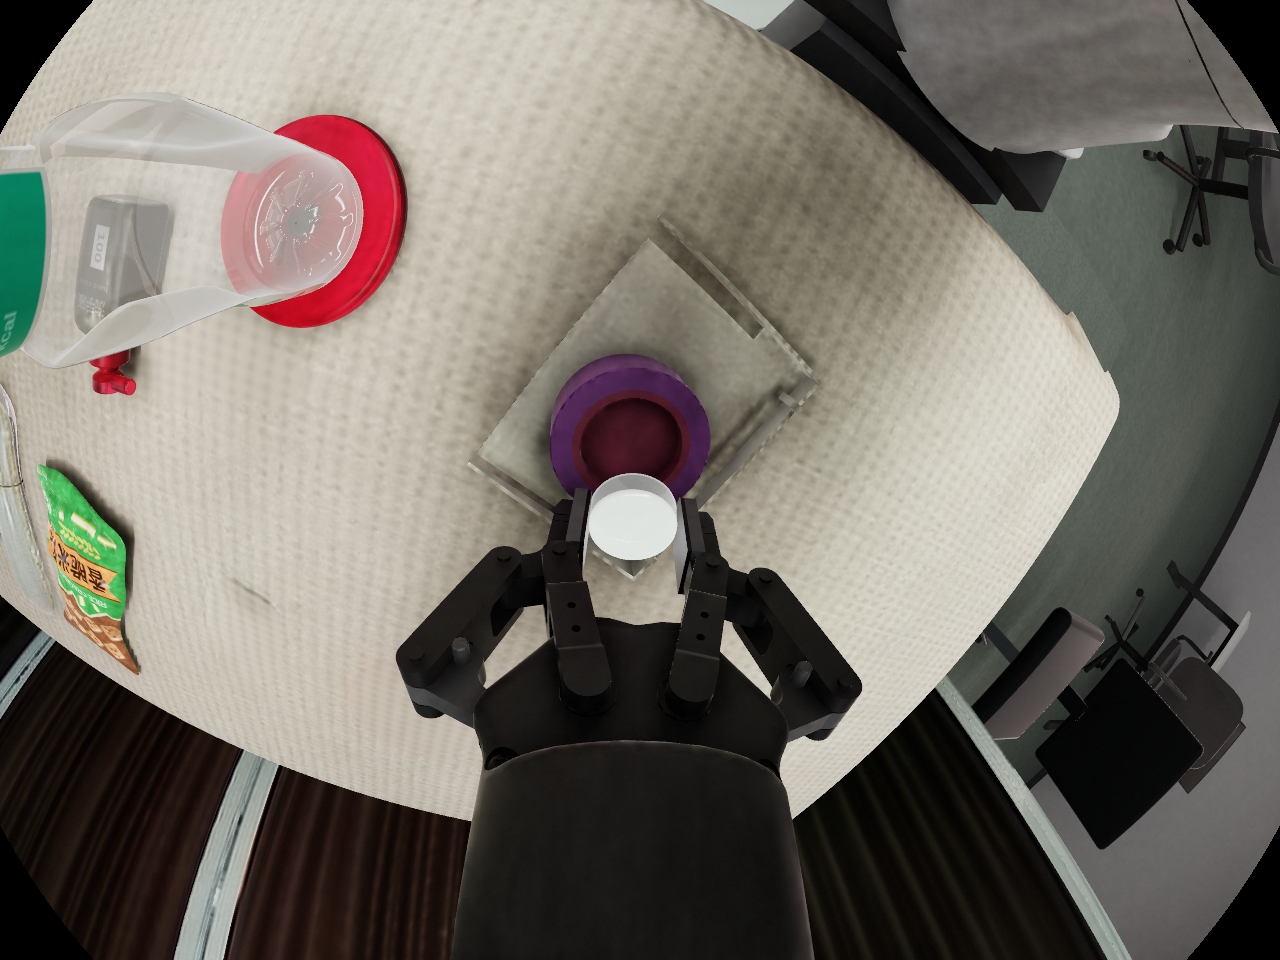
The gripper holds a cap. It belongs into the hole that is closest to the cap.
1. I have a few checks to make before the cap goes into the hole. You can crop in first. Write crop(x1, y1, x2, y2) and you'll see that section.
crop(500, 350, 850, 700)
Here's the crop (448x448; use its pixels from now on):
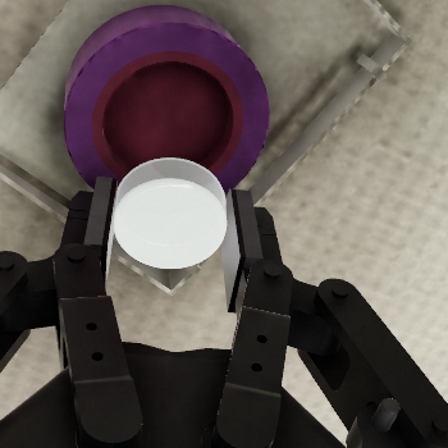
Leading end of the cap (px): (170, 204)
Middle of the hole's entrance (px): (168, 125)
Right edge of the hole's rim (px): (232, 106)
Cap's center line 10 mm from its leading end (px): (169, 222)
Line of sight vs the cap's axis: 36°
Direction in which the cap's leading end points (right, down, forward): [0.00, -0.55, 0.84]
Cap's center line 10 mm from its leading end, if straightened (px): (174, 219)
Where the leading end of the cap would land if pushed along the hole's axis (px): (168, 197)
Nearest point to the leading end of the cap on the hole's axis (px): (170, 130)
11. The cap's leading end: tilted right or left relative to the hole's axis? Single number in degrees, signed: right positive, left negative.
10
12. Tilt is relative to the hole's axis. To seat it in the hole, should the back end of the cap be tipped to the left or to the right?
right
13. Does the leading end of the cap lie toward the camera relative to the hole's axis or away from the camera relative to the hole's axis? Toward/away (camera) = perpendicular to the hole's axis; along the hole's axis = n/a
Away
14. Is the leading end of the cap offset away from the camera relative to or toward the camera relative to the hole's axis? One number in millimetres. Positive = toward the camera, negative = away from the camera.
-26.2
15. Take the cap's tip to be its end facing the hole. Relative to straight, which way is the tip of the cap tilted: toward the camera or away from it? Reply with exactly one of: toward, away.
toward
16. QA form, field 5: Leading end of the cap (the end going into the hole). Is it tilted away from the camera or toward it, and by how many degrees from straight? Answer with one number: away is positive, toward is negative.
-4°
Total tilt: 11°
